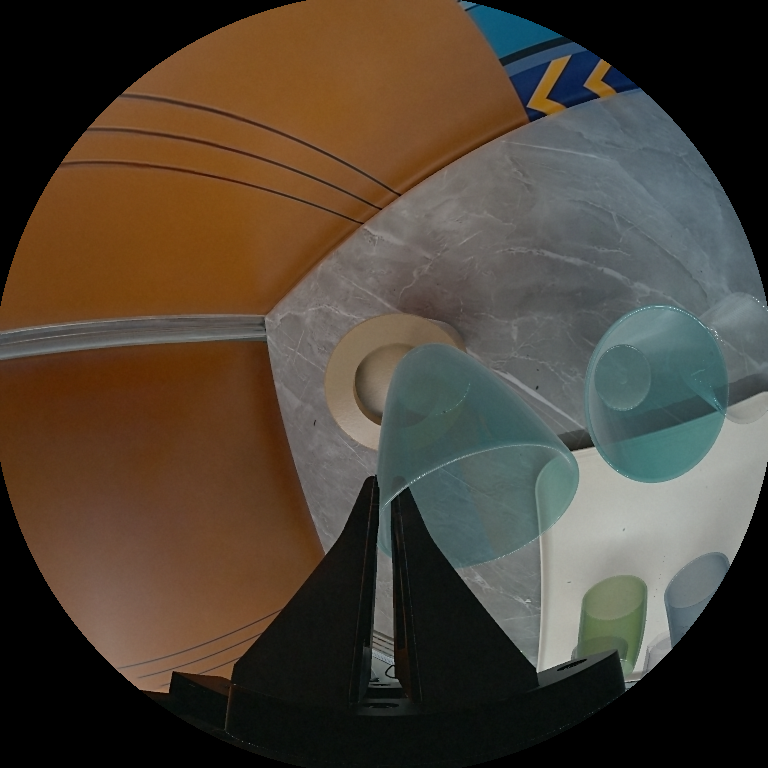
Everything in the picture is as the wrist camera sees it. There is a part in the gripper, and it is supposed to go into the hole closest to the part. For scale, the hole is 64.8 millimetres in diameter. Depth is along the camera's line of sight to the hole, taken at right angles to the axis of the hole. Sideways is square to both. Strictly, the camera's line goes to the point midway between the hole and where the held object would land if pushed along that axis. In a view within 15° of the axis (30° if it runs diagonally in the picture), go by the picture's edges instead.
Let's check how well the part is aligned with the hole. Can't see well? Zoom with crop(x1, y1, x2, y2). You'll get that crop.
crop(270, 210, 600, 540)
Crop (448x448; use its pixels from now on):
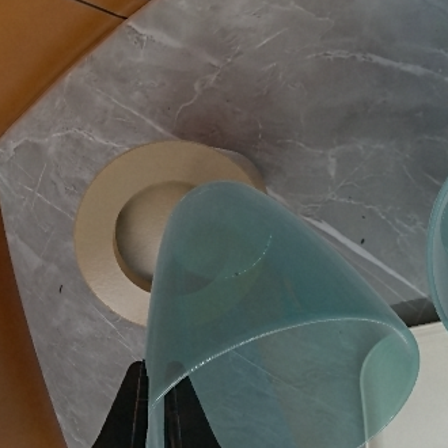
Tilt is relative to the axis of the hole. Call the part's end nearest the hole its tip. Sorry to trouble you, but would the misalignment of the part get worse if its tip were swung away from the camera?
No
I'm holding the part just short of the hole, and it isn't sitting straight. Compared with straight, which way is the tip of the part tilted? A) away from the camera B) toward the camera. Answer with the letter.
B
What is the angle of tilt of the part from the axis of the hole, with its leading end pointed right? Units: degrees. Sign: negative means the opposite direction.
6
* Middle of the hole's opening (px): (173, 241)
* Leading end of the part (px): (220, 231)
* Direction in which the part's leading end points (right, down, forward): [-0.02, -0.46, 0.89]
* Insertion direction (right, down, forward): [-0.02, -0.24, 0.97]
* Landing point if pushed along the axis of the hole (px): (217, 227)
